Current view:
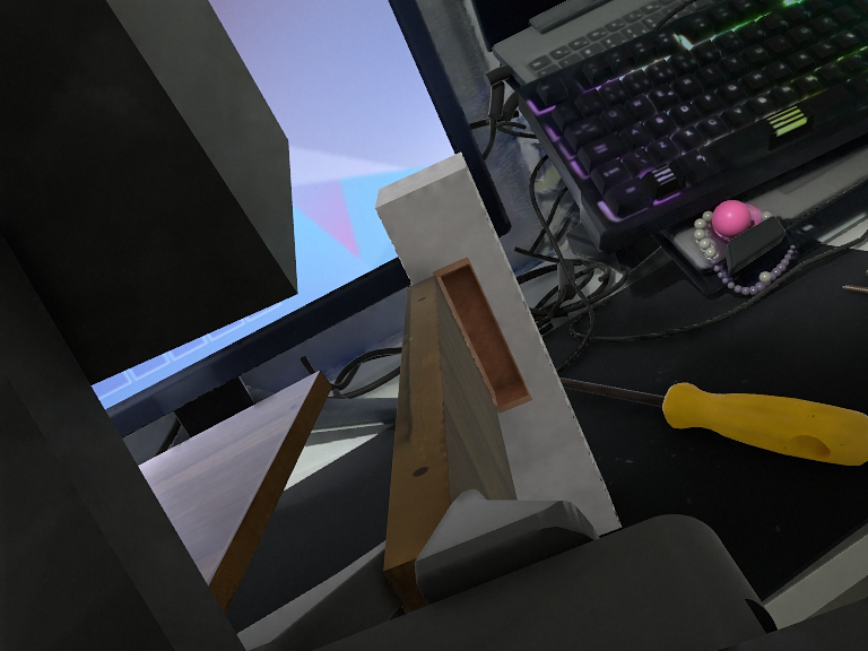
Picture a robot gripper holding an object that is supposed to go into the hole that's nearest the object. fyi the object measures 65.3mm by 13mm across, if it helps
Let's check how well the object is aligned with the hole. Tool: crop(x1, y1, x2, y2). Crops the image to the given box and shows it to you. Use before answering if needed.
crop(240, 170, 650, 580)
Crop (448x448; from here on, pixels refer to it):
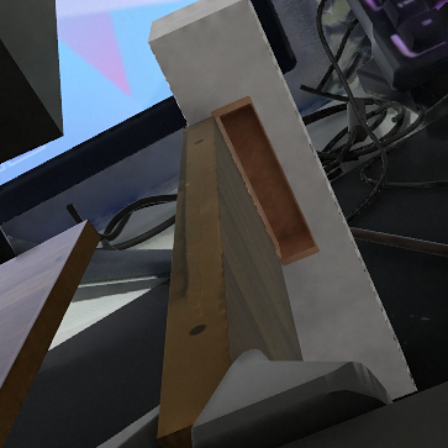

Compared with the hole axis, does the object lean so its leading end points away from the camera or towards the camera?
Away

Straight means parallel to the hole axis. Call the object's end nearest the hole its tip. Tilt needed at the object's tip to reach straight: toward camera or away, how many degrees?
Toward, 6°

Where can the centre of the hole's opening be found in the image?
(266, 184)

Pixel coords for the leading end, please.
(232, 196)

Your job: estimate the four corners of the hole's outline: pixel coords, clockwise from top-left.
(214, 118), (250, 102), (315, 246), (281, 259)

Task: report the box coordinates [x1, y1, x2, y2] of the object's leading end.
[182, 115, 280, 274]

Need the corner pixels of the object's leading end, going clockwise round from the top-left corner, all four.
(182, 128), (213, 115), (280, 262), (250, 274)

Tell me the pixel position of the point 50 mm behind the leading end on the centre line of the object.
(237, 242)

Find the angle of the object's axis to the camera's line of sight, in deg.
18 deg

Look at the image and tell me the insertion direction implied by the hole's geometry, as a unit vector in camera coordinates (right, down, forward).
[-0.02, -0.37, 0.93]

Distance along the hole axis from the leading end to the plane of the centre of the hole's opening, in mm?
9.8 mm

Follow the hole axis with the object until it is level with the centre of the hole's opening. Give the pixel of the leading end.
(231, 187)

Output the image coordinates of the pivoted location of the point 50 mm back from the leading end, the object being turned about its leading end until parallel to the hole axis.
(238, 256)
